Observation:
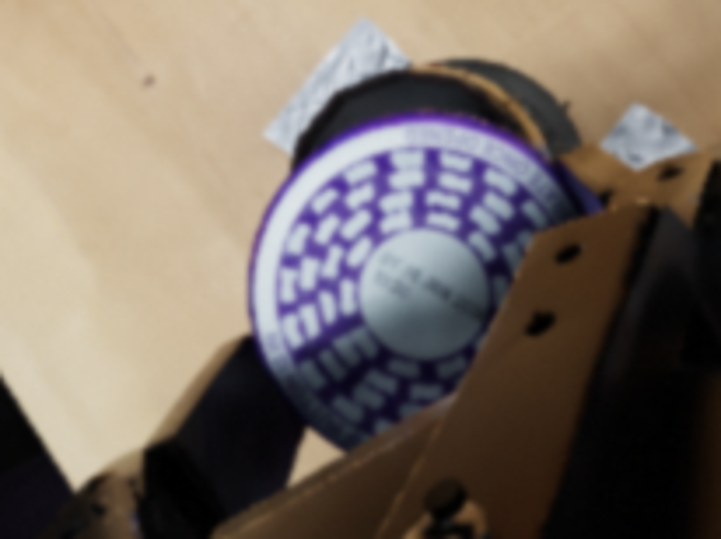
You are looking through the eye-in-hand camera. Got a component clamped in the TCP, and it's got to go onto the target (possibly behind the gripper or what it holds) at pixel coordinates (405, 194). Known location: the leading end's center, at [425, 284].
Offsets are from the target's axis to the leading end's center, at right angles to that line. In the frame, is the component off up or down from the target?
down
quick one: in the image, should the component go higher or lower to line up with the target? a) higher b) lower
a
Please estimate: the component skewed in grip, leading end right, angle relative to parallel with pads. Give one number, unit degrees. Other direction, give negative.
0
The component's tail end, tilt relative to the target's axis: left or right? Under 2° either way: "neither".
right
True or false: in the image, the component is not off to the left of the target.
True
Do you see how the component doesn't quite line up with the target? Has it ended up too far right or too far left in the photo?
It's ended up too far right.
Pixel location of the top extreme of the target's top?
[405, 68]
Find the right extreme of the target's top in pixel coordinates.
[534, 195]
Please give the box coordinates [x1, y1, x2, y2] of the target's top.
[285, 69, 533, 321]
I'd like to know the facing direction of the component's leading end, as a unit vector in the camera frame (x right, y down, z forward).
[0.09, -0.02, 1.00]
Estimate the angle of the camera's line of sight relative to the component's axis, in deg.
14°
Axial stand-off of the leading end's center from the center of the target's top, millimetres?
Unclear when looking along the axis: about 16 to 33 mm. A side view would settle it.
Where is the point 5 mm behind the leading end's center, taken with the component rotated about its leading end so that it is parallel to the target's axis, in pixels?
[421, 288]
